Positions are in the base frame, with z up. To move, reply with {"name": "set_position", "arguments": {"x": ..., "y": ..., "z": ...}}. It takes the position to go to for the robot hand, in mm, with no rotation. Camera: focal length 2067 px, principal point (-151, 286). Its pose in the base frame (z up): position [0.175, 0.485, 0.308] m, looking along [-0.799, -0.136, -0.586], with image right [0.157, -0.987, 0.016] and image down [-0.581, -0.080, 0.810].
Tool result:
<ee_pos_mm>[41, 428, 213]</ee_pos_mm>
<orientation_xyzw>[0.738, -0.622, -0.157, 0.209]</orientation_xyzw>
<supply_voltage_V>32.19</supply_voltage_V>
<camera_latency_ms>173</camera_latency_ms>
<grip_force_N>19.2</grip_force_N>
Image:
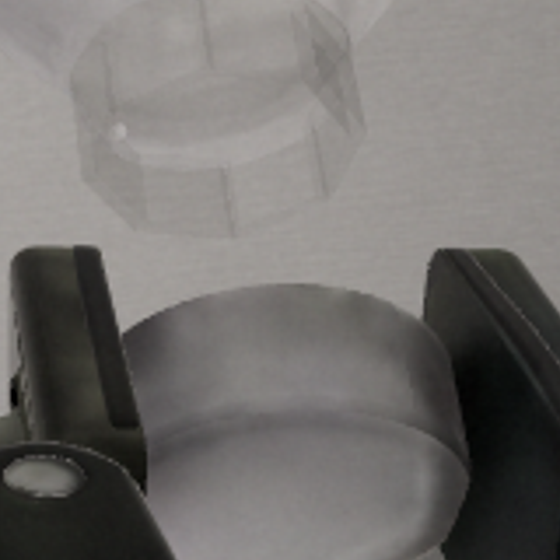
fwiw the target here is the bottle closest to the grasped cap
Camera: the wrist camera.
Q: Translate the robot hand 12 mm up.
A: {"name": "set_position", "arguments": {"x": 41, "y": 428, "z": 225}}
